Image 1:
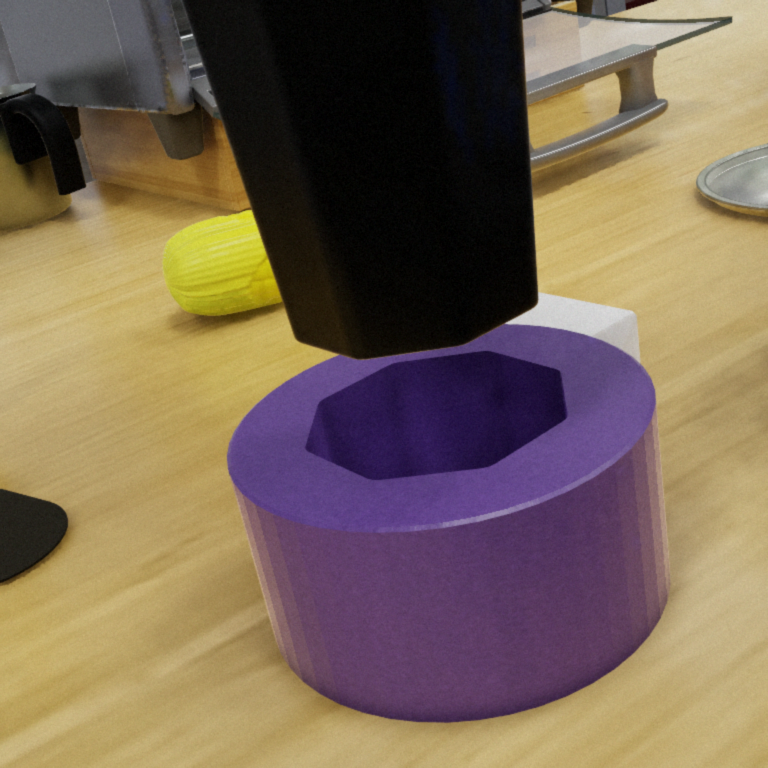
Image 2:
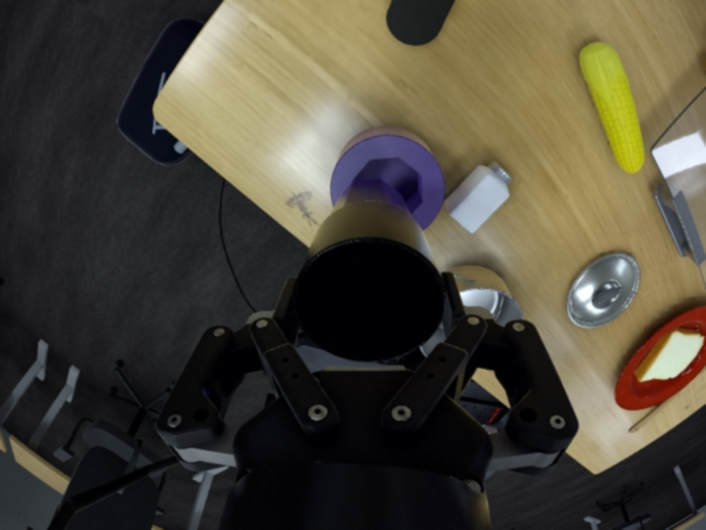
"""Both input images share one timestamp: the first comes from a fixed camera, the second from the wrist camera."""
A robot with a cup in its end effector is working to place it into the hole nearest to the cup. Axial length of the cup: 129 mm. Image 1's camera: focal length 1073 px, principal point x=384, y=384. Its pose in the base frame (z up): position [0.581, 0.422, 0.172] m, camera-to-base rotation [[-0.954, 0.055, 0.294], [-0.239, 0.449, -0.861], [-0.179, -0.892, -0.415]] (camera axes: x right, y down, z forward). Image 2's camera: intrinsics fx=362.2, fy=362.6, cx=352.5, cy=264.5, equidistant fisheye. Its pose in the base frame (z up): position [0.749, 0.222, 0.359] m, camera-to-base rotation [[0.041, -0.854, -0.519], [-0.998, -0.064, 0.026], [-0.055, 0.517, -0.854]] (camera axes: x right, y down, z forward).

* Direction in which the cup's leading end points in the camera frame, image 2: [0.04, -0.51, 0.86]
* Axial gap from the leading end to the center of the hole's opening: 31.8 mm
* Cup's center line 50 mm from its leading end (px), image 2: x=369, y=236
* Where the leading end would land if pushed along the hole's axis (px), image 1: x=441, y=439
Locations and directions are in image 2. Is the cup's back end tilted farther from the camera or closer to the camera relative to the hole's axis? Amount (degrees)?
Closer, 0.7 degrees
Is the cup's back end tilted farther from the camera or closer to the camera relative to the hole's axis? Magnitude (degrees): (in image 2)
Closer, 0.7 degrees
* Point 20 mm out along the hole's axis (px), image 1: x=421, y=331
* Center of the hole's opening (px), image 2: x=387, y=191
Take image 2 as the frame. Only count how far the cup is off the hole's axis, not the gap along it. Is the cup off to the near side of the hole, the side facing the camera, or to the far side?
far
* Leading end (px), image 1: x=417, y=307
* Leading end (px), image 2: x=370, y=209
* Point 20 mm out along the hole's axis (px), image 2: x=388, y=199
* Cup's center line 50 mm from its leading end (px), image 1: x=372, y=67
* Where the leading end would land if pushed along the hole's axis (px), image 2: x=370, y=195
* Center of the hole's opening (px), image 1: x=435, y=409
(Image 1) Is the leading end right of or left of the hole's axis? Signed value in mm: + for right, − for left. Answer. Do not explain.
0.1
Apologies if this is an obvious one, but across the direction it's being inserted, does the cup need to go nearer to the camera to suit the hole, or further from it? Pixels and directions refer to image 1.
further
